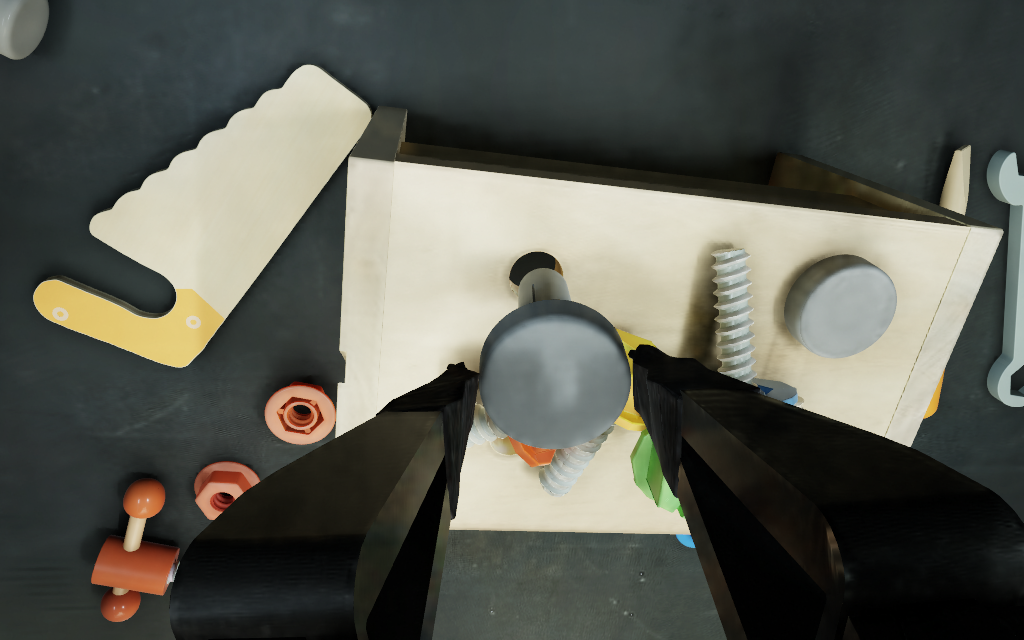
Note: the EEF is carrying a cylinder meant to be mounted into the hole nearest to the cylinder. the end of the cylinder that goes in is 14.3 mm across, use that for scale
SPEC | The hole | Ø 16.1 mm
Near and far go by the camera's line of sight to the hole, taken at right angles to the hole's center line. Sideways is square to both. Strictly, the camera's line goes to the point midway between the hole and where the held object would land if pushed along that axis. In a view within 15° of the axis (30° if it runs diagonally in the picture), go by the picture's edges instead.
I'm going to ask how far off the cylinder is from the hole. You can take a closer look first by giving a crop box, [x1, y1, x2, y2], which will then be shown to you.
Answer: [450, 190, 640, 380]
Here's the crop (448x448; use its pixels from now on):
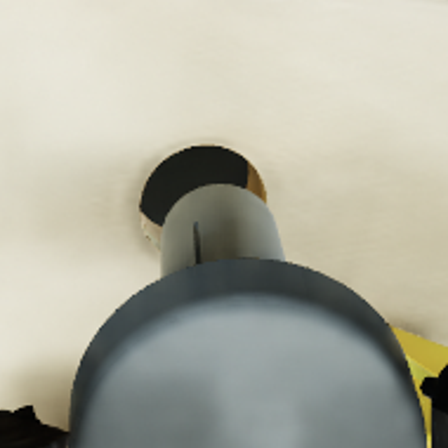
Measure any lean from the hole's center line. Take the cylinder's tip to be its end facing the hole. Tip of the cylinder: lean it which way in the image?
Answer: Left
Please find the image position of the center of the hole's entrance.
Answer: (203, 206)
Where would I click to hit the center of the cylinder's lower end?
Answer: (219, 237)
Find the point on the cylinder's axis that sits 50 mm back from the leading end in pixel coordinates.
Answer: (245, 440)
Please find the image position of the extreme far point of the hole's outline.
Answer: (228, 258)
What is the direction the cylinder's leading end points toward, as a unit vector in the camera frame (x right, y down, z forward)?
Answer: [-0.01, -0.41, 0.91]
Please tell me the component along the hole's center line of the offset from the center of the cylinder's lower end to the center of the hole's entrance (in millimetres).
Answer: 11.3 mm
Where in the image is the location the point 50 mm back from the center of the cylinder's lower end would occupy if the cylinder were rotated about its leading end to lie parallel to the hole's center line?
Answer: (313, 436)
